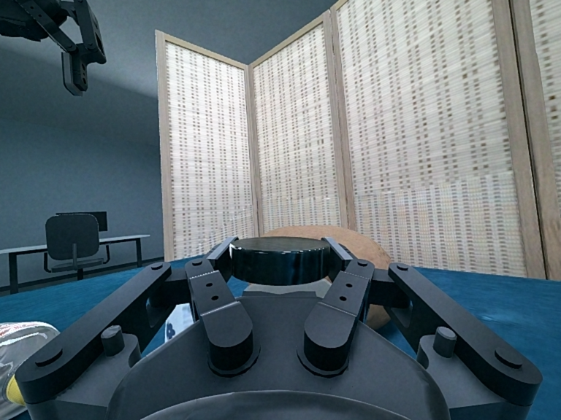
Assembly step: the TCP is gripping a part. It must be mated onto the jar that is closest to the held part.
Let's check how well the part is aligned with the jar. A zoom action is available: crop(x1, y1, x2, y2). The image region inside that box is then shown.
crop(160, 170, 370, 380)
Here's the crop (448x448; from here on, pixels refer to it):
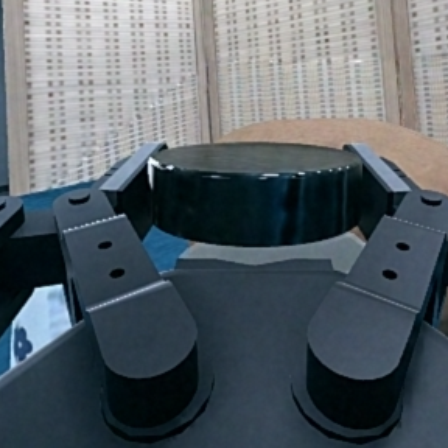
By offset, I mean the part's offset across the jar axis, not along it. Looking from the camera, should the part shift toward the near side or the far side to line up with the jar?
Near side
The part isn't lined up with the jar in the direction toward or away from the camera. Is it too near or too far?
Too far
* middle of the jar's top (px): (271, 250)
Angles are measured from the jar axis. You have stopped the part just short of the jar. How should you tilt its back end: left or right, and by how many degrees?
Left, 5°
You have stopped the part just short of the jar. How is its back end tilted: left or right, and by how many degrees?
Right, 5°
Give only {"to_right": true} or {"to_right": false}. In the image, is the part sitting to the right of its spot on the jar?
{"to_right": false}
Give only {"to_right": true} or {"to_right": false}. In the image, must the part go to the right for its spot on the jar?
{"to_right": true}
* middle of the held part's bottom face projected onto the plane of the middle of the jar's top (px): (258, 247)
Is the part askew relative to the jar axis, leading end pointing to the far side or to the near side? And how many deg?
far side, 1°
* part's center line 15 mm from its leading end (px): (255, 161)
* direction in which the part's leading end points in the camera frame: [-0.01, 1.00, -0.01]
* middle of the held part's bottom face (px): (255, 209)
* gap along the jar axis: 12 mm
